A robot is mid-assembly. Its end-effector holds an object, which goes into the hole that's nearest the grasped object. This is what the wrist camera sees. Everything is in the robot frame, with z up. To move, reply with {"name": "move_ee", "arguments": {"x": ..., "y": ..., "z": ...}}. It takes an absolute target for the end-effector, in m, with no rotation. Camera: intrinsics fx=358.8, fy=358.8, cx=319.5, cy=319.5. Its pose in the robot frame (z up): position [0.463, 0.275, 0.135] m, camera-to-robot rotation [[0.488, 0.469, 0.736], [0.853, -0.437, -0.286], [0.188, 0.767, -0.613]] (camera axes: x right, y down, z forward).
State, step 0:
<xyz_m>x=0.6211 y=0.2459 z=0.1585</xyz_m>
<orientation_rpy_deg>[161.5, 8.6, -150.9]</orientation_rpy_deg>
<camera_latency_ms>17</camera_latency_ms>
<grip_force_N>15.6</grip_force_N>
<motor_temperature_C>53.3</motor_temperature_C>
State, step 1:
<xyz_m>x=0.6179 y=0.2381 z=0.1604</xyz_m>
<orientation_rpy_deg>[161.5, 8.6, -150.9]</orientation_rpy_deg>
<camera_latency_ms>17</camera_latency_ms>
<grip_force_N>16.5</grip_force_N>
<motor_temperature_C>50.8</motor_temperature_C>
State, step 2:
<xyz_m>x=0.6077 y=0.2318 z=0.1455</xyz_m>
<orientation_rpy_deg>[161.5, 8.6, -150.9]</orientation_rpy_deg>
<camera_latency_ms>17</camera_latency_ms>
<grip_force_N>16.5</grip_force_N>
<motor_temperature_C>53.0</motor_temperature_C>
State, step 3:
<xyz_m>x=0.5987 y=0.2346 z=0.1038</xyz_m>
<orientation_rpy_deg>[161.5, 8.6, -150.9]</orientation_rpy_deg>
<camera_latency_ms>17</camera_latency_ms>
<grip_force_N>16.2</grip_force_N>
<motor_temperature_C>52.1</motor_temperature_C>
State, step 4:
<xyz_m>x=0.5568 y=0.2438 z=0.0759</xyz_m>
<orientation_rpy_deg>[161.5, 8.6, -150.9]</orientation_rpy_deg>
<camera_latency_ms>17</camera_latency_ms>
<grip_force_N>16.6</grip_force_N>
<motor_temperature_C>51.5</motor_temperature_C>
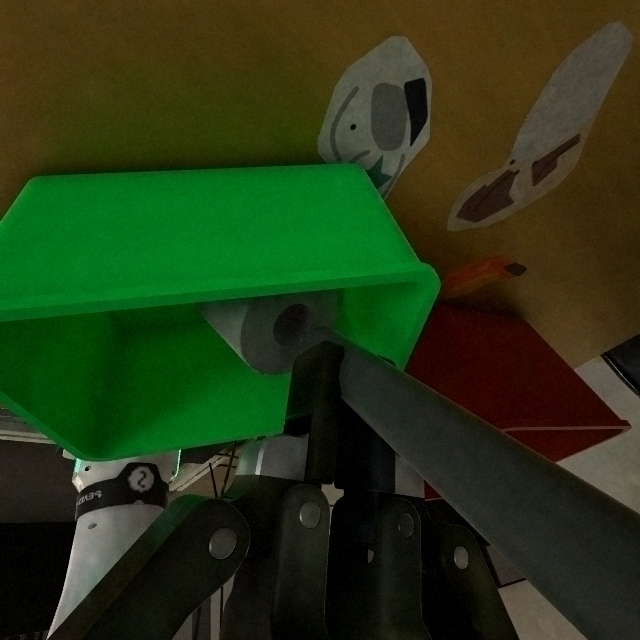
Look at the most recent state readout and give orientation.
[161.5, 8.6, -150.9]
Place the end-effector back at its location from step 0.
{"name": "move_ee", "arguments": {"x": 0.6211, "y": 0.2459, "z": 0.1585}}
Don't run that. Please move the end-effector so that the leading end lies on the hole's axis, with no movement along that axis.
{"name": "move_ee", "arguments": {"x": 0.5465, "y": 0.2437, "z": 0.0759}}
